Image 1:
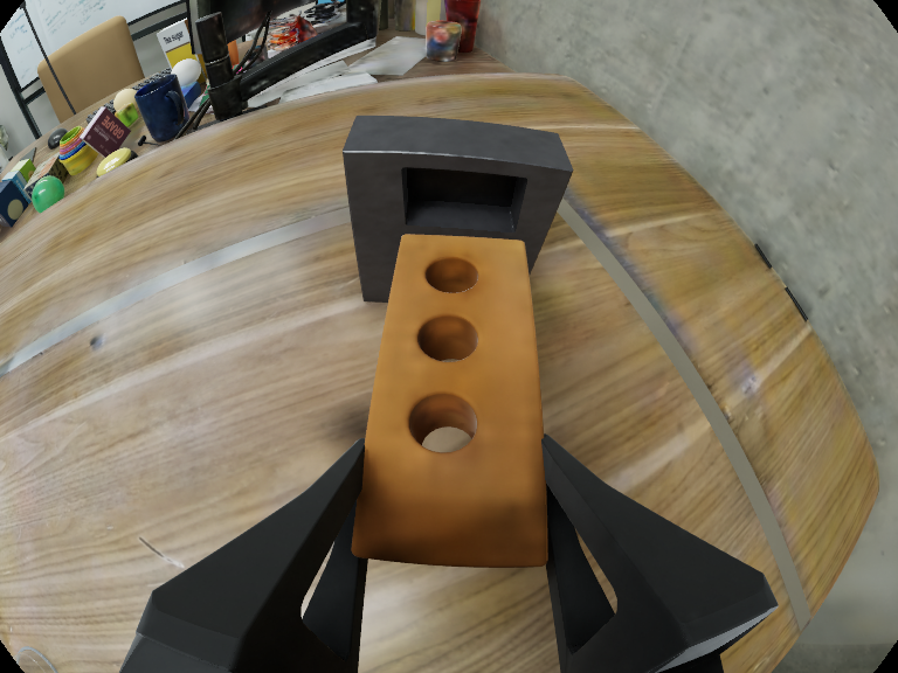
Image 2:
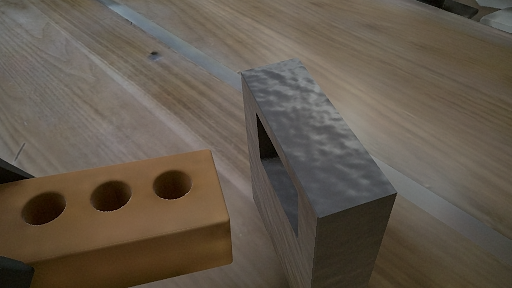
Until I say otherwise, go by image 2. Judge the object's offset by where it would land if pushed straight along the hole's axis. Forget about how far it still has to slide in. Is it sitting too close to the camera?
No
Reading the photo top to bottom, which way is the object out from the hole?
Toward the bottom
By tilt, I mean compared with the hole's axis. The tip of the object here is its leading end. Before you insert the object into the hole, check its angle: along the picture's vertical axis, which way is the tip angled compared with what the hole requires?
Down
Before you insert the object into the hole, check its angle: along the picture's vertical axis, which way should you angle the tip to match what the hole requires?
Up
